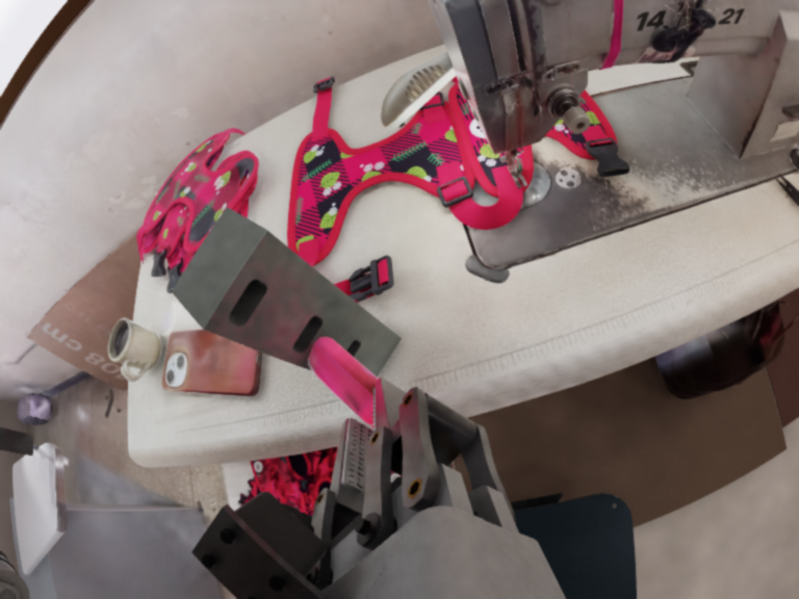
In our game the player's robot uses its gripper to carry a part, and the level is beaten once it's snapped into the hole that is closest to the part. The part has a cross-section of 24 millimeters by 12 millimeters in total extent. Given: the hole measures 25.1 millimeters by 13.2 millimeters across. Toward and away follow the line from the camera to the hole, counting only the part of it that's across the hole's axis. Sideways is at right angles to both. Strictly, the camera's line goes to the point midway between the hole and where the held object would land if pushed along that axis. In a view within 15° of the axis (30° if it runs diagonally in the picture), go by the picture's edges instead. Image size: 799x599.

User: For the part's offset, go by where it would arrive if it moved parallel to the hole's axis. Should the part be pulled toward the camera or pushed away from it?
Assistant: pulled
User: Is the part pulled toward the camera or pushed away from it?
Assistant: pushed
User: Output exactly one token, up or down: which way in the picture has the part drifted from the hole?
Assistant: down
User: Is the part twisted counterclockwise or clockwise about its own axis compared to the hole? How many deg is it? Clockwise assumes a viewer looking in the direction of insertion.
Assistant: counterclockwise, 25°
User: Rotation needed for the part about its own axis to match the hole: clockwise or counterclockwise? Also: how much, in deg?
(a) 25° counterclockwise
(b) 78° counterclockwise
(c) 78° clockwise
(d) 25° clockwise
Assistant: d
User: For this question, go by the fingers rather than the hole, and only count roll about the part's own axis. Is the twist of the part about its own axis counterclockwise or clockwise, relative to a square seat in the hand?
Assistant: counterclockwise
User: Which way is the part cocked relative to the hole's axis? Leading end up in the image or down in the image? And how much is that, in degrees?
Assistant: up, 5°
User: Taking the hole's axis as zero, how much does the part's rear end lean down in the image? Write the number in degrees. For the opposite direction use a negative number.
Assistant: +5
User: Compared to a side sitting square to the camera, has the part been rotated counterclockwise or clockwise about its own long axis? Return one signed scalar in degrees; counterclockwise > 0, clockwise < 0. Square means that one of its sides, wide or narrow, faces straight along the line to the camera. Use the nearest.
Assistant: +36
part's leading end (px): (315, 349)
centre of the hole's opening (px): (308, 334)
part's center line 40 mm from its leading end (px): (358, 388)
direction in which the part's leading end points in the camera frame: [-0.72, -0.50, 0.48]
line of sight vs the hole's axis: 54°
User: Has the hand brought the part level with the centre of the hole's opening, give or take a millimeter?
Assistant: no
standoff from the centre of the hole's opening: 4.9 mm
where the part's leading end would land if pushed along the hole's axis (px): (310, 345)
